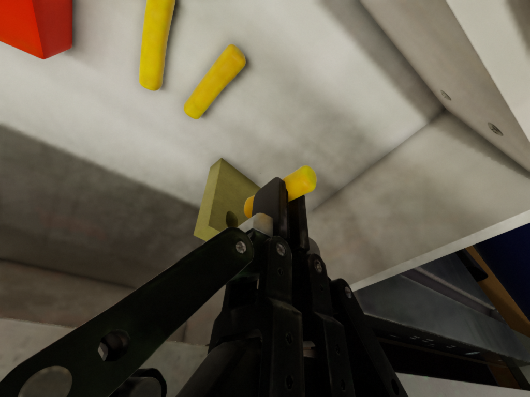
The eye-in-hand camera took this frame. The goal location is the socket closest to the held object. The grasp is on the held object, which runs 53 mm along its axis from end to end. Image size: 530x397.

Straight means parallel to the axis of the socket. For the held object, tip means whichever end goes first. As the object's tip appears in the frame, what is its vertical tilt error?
Tip tilted up

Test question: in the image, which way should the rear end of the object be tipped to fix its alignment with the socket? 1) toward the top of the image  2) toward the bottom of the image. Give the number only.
1

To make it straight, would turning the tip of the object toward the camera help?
Yes

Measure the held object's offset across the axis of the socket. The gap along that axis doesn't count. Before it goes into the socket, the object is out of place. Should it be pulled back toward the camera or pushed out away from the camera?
Pushed out
